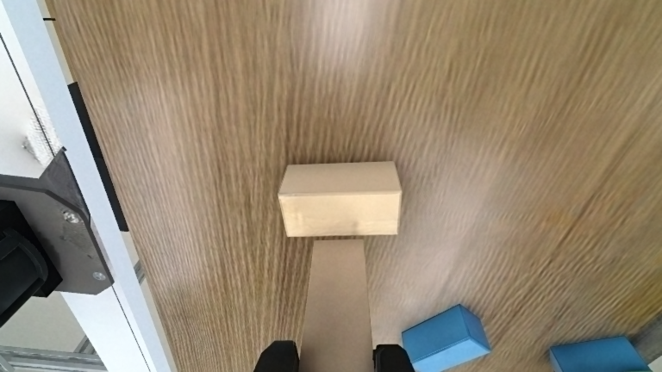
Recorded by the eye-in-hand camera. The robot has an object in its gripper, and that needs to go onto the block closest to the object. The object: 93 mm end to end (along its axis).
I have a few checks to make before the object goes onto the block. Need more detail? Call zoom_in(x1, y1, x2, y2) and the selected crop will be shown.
zoom_in(220, 122, 470, 372)
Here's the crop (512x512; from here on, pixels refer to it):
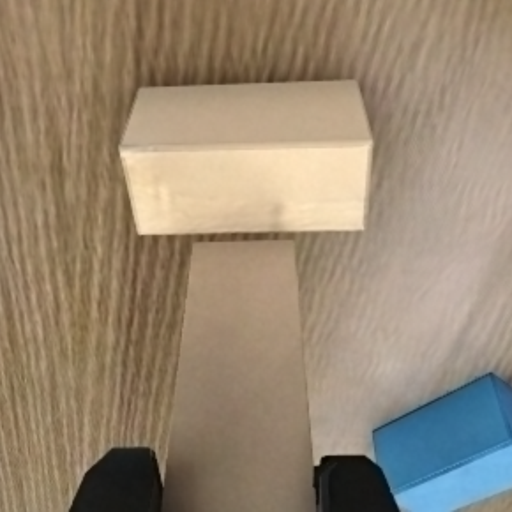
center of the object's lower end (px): (245, 268)
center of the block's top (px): (247, 192)
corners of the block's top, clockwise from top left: (117, 148), (375, 141), (367, 233), (135, 237)
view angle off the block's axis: 40°
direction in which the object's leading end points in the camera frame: [0.04, -0.42, 0.91]
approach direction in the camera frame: [0.04, -0.57, 0.82]
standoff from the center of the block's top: 0.0025 m
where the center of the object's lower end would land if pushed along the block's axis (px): (245, 261)
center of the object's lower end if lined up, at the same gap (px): (247, 198)
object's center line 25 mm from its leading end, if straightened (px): (243, 344)
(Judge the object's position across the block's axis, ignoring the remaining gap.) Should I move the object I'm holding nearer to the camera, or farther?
I should move it nearer.
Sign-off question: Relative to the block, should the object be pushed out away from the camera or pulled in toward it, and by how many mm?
In toward the camera, 25.4 mm
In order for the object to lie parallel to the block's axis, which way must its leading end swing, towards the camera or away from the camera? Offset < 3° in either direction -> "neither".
towards
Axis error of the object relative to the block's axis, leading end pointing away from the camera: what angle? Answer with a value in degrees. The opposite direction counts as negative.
10
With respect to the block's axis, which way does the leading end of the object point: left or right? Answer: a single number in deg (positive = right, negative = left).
0
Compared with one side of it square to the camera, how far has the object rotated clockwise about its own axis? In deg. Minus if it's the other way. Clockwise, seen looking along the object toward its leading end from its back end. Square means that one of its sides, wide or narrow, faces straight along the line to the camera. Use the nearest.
-5
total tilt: 10°
